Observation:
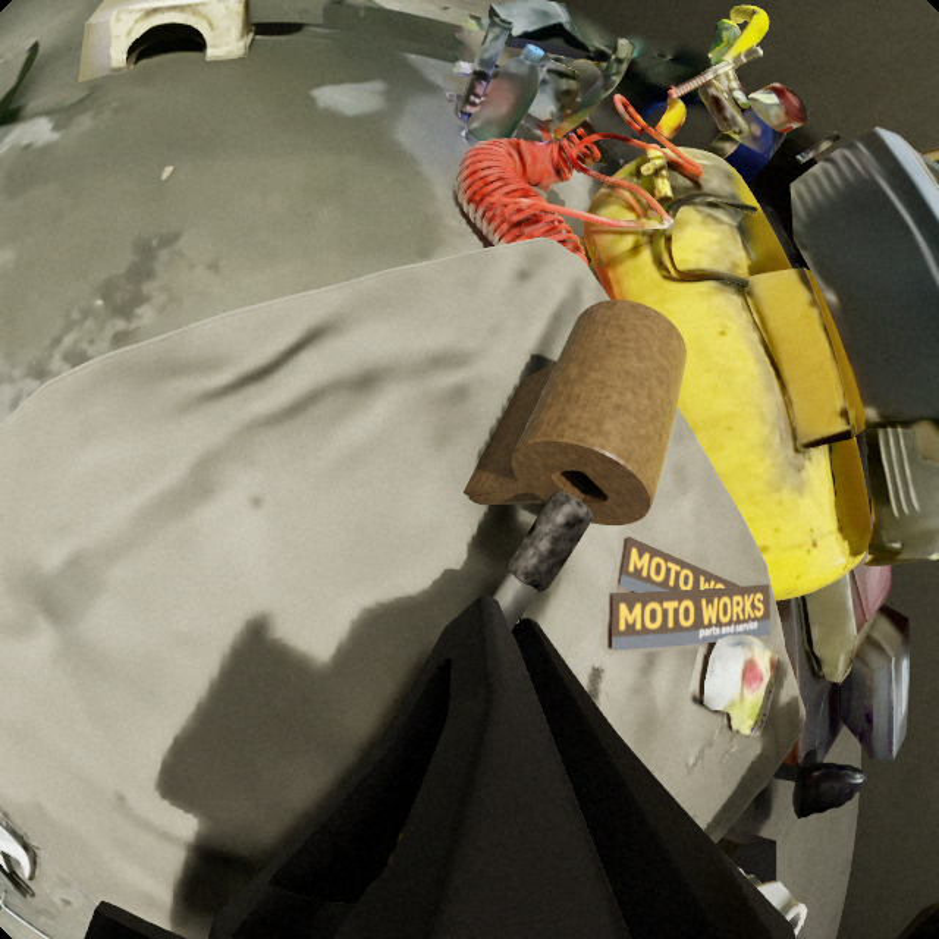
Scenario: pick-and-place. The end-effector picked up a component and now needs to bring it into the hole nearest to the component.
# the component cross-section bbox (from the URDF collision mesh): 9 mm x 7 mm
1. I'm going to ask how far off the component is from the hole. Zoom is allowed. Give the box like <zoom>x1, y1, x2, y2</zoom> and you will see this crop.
<zoom>420, 380, 670, 630</zoom>
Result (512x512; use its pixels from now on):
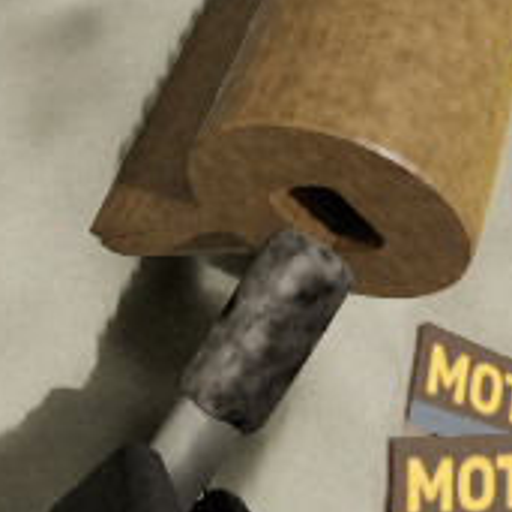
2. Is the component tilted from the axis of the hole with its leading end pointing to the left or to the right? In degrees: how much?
Right, 11 degrees
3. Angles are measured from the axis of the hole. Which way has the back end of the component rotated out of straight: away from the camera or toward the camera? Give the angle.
Away from the camera, 20°
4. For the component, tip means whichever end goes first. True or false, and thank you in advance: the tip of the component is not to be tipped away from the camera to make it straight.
False
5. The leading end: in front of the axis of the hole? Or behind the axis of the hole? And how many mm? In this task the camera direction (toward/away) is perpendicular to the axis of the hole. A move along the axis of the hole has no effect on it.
In front, 5 mm
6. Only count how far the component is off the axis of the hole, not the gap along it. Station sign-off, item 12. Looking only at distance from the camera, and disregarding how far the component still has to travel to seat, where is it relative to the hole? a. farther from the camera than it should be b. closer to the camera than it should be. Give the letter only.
b
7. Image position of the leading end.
(320, 246)
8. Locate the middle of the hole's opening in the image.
(326, 221)
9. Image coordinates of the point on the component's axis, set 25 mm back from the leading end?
(184, 457)
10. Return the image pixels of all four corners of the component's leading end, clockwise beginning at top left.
(275, 217), (314, 234), (366, 275), (326, 257)
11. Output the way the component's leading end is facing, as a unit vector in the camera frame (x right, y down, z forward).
[0.55, -0.84, 0.05]
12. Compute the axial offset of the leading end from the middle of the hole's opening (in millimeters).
6 mm
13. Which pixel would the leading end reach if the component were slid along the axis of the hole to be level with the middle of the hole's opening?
(338, 199)
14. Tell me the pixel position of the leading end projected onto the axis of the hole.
(308, 266)
